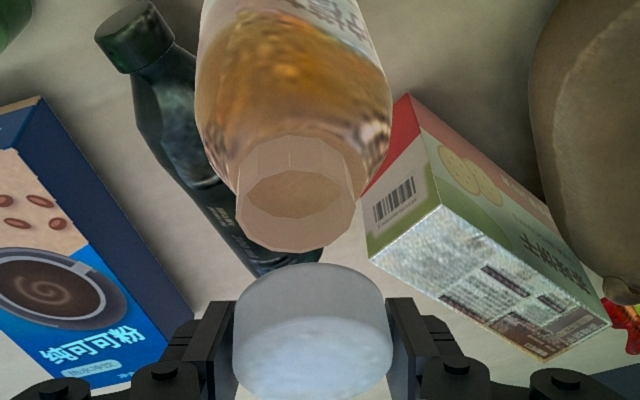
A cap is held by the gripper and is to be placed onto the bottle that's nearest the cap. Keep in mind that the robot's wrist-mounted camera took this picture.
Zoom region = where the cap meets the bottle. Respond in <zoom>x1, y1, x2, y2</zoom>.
<zoom>220, 60, 520, 360</zoom>
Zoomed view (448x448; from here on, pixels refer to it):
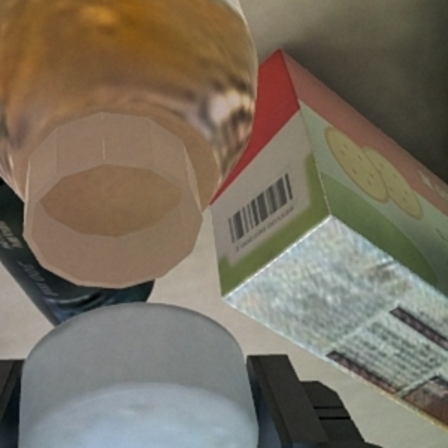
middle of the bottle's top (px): (113, 228)
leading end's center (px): (133, 375)
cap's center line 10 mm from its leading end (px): (137, 423)
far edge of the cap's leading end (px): (136, 438)
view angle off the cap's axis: 53°
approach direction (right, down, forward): [-0.06, -0.66, 0.75]
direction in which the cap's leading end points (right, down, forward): [-0.08, -0.67, 0.74]
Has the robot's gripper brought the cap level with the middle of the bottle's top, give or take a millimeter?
no
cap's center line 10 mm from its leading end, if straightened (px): (136, 423)
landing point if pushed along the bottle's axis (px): (127, 274)
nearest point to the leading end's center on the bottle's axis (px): (118, 328)
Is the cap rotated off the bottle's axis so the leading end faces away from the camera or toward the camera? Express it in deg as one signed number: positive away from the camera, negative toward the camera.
0
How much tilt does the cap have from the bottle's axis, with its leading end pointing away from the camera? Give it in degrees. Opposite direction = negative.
0
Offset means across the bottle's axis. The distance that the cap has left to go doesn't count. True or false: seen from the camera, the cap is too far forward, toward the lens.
False
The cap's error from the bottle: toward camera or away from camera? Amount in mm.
Away from camera, 13 mm.
